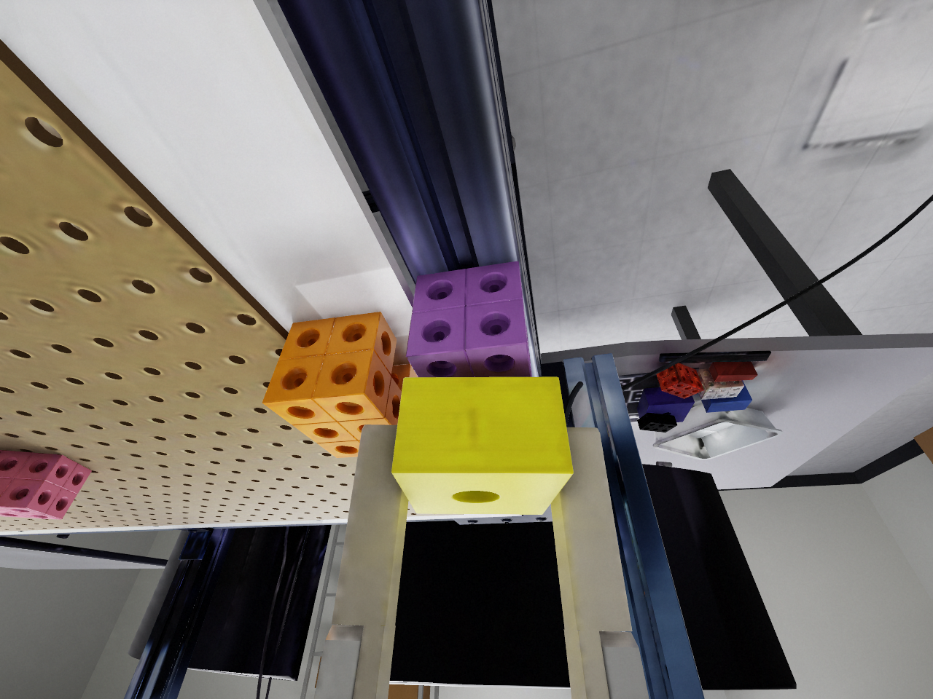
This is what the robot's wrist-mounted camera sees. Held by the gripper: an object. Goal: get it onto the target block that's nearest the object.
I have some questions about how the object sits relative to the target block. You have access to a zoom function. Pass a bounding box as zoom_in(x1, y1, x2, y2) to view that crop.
zoom_in(340, 230, 610, 500)
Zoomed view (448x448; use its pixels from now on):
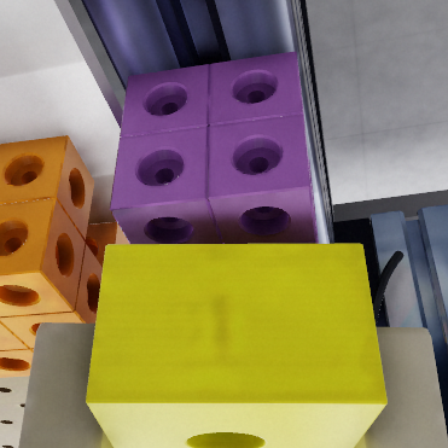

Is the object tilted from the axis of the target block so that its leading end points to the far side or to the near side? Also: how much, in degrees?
Near side, 0.9 degrees

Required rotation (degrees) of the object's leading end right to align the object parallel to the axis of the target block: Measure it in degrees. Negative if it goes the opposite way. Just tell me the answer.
0.1

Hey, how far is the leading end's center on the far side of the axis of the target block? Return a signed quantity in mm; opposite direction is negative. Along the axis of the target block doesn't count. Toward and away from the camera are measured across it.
-2

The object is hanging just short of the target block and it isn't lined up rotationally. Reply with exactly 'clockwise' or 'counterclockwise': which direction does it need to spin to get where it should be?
counterclockwise

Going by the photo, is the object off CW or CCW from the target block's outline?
It's off 10.6° CW.

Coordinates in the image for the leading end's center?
[232, 303]

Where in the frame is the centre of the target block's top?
[232, 271]

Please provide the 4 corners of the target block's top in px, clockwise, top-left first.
[106, 209], [311, 186], [327, 318], [178, 329]

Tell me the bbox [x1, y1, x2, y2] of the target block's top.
[106, 186, 327, 329]

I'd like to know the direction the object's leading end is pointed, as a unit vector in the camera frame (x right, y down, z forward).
[0.01, -0.82, 0.58]

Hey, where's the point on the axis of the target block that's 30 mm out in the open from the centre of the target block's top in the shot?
[233, 398]

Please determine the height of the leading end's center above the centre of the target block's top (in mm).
9 mm

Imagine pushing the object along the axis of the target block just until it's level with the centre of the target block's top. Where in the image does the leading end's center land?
[231, 266]

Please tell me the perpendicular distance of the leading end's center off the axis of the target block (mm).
2 mm
